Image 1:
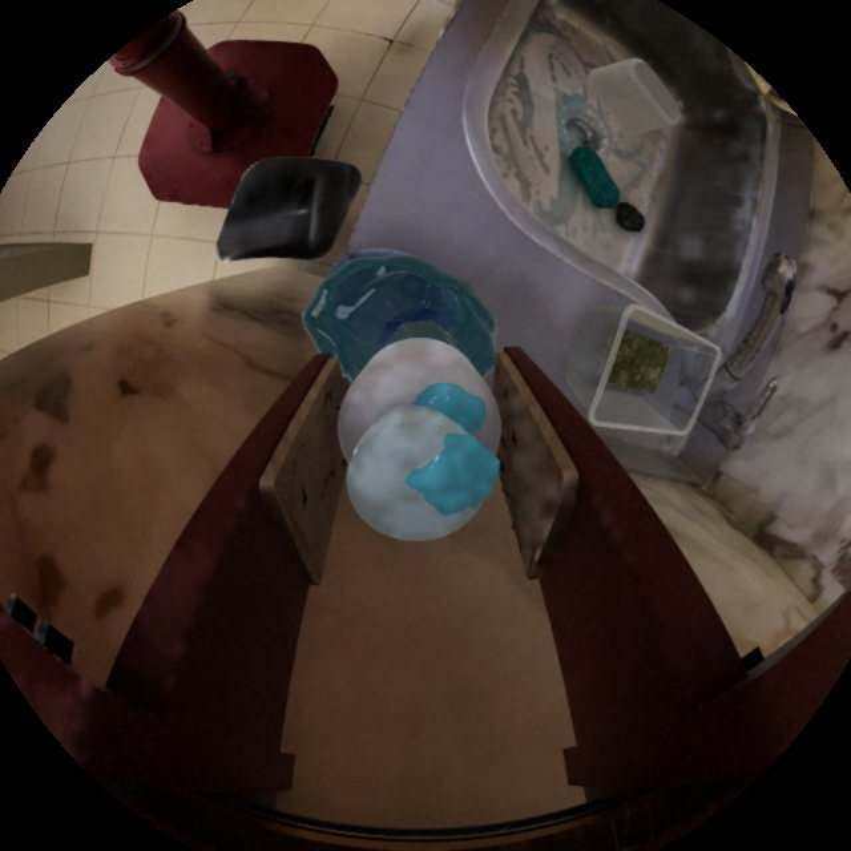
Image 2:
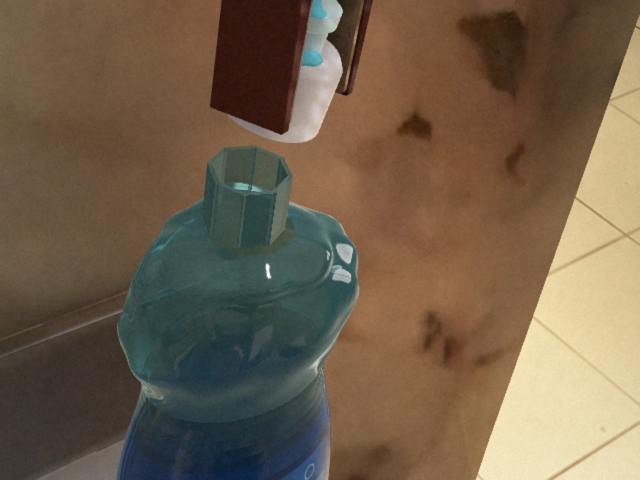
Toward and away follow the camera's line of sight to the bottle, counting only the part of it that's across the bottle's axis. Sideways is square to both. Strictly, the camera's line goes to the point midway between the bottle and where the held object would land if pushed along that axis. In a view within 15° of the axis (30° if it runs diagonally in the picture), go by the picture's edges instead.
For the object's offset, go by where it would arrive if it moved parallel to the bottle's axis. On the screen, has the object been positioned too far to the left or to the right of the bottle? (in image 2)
It has been positioned too far to the right.
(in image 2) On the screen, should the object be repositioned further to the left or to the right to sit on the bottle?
It should be repositioned further to the left.
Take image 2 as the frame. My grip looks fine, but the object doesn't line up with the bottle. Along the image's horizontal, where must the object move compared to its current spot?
To the left of it.
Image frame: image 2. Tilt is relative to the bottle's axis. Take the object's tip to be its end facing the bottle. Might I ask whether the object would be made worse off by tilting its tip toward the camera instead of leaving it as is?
Yes
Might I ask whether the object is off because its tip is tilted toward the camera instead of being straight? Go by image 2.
Yes
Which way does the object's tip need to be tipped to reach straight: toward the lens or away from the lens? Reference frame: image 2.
Away from the lens, by 5°.
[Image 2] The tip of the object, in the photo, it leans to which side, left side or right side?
left
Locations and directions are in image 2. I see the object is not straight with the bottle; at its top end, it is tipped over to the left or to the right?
It is tipped to the right.
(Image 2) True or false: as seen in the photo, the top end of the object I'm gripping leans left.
False
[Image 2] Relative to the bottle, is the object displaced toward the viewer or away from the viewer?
Away from the viewer
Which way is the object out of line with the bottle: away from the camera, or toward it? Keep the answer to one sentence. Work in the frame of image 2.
It is out of line away from the camera.
